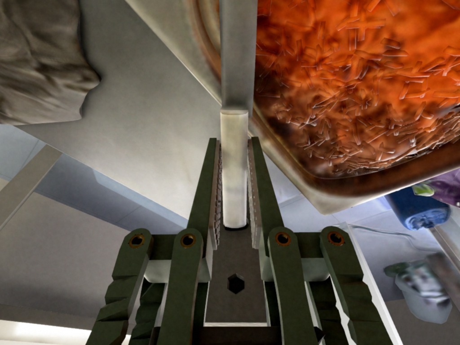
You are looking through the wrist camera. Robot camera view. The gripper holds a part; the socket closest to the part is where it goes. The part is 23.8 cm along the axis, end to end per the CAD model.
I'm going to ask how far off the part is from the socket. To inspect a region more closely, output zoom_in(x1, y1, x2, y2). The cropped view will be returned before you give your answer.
zoom_in(180, 160, 280, 260)
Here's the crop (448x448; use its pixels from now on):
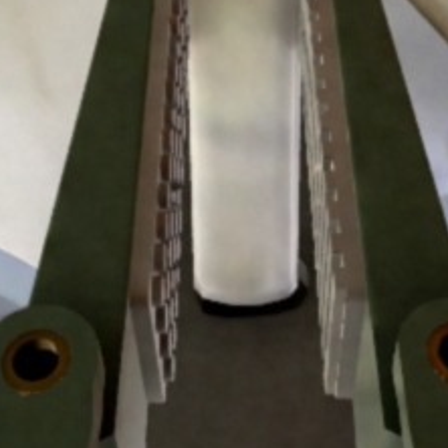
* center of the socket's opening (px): [250, 283]
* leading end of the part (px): [245, 291]
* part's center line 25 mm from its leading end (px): [245, 219]
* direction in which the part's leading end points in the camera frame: [0.02, 0.74, 0.67]
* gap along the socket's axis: 11 mm
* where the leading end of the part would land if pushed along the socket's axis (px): [251, 315]

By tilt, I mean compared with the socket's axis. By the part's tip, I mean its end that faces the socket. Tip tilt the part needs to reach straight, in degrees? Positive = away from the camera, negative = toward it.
+2°

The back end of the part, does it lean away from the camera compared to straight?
Yes

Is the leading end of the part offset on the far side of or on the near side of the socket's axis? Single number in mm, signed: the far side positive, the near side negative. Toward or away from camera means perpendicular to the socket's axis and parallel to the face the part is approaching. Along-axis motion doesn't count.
-8

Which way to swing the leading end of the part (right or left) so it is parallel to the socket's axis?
right
